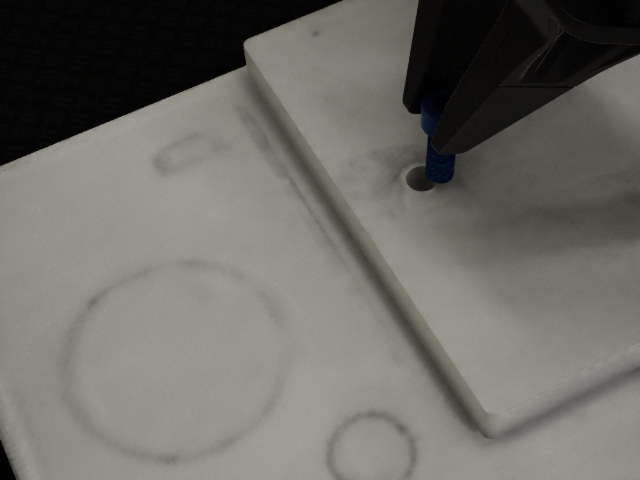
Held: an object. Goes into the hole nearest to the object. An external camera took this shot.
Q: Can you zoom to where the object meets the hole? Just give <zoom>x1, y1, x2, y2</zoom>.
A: <zoom>390, 130, 500, 240</zoom>
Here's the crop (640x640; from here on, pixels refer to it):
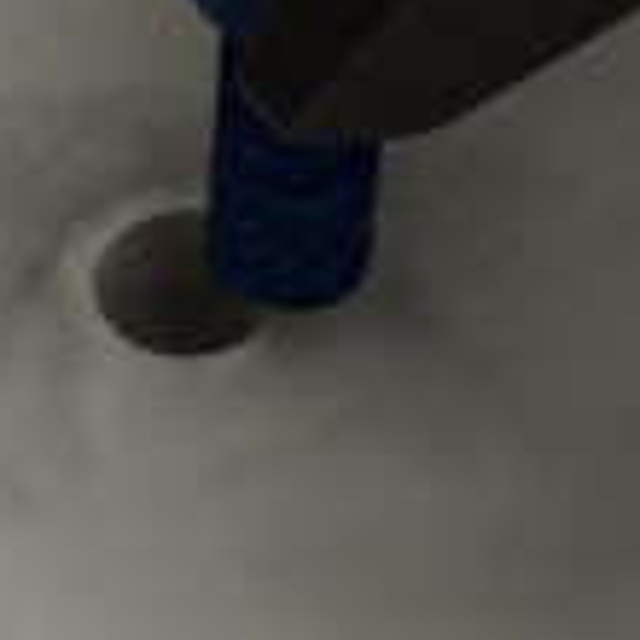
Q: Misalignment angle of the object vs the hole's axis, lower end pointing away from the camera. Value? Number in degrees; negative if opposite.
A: -3.4
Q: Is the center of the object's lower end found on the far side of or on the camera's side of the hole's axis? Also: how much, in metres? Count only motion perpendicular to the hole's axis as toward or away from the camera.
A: Far side, 0.0004 m
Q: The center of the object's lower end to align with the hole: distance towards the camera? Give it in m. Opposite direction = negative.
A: 0.0004
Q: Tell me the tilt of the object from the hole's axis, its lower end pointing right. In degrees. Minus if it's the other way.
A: -3.4
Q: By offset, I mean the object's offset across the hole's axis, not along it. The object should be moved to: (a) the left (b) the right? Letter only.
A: a
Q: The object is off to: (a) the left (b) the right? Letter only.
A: b
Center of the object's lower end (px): (286, 255)
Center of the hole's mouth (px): (186, 281)
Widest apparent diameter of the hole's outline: 183 px
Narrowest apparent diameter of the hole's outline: 142 px
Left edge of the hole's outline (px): (94, 282)
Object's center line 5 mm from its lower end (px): (293, 185)
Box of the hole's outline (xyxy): [96, 211, 278, 353]
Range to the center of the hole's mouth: 37.7 cm
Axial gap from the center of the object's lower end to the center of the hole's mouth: 0.0014 m
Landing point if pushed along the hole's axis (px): (286, 273)
